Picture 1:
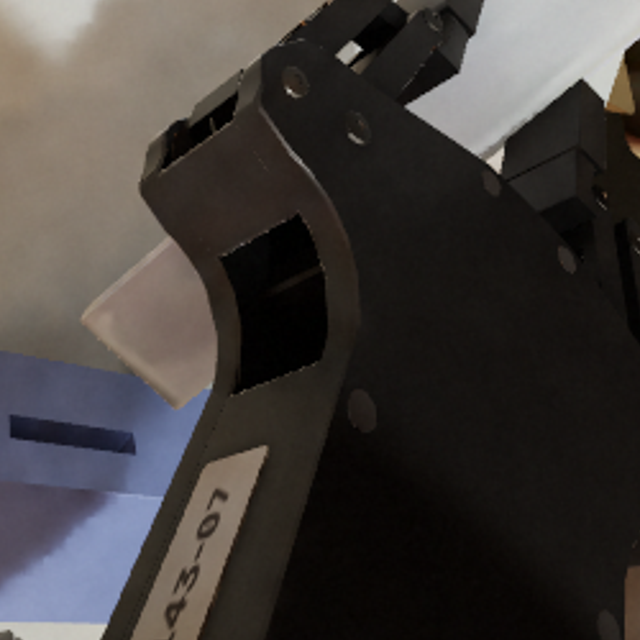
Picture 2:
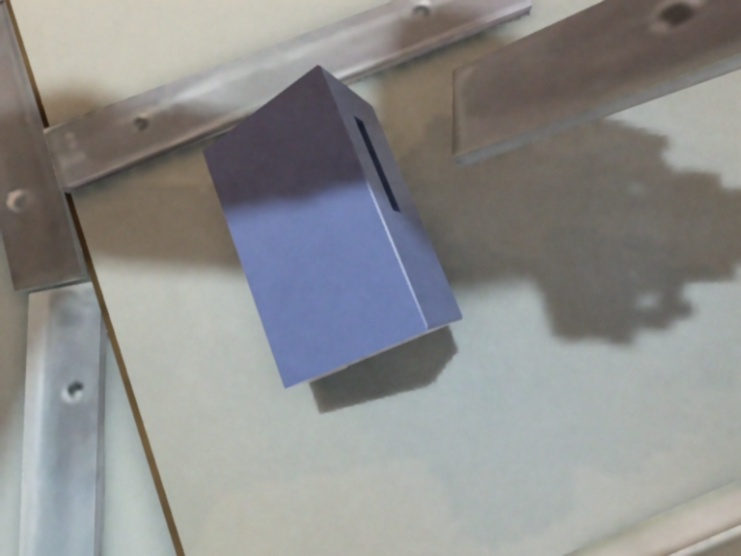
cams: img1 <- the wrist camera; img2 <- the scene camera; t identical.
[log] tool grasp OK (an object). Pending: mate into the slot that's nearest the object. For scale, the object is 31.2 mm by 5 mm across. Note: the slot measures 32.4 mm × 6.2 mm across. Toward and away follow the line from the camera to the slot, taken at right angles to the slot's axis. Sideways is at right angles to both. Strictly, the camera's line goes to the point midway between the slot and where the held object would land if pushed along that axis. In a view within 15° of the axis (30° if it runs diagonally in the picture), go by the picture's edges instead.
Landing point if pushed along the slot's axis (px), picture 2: [377, 164]
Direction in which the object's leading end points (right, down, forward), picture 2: [-0.84, 0.20, 0.51]
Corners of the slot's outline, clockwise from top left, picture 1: [9, 414], [133, 432], [137, 455], [9, 438]
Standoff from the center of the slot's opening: 25.6 mm
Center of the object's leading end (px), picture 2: [453, 119]
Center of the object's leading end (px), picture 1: [129, 362]
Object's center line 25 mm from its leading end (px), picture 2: [544, 82]
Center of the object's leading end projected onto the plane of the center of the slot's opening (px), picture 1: [76, 436]
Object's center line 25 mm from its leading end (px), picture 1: [206, 298]
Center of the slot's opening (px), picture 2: [377, 163]
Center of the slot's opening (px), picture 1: [74, 435]
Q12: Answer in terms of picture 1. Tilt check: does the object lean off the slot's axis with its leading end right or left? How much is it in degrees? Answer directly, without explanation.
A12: 13° left
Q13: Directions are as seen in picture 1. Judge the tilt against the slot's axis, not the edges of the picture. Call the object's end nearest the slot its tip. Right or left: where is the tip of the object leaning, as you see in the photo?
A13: left
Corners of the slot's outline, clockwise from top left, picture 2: [353, 114], [362, 121], [401, 212], [393, 210]
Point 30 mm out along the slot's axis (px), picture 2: [467, 109]
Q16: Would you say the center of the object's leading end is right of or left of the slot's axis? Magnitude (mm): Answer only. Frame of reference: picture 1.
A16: 0.5 mm right
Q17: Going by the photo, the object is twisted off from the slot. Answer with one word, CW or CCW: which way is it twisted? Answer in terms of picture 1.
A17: CW
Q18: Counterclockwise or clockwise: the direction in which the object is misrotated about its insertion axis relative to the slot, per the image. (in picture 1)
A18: clockwise
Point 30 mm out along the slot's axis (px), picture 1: [137, 347]
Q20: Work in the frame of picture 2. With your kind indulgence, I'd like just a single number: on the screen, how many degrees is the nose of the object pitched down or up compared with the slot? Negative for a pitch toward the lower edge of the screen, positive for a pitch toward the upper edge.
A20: +9°
